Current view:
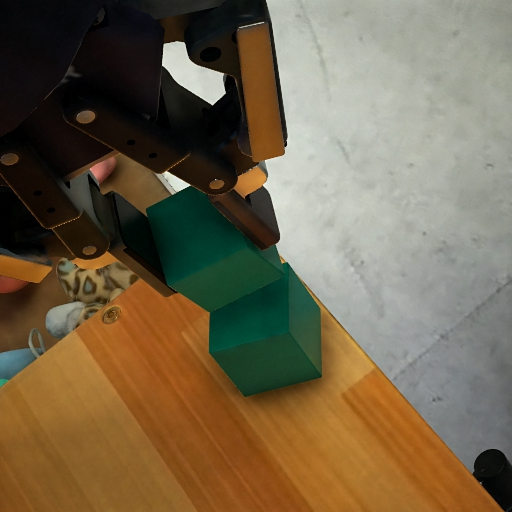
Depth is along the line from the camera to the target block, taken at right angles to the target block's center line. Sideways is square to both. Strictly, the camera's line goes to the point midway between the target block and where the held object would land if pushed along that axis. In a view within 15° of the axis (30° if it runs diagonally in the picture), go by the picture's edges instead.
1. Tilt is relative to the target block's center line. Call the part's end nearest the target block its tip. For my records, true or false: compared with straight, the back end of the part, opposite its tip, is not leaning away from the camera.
True

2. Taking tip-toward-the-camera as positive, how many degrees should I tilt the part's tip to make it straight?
13 degrees

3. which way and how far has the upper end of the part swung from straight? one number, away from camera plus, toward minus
-13°

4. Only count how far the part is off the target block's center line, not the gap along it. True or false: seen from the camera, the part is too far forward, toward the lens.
False

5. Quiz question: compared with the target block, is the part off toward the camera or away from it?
Away from it

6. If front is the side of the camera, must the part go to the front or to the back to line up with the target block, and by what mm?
To the front, 2.2 mm.

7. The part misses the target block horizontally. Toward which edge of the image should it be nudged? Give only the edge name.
left

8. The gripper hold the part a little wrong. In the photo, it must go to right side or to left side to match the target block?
Left side

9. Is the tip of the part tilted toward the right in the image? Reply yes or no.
yes

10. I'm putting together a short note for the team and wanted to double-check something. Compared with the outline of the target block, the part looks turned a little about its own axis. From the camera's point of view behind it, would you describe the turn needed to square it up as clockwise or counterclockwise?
Clockwise
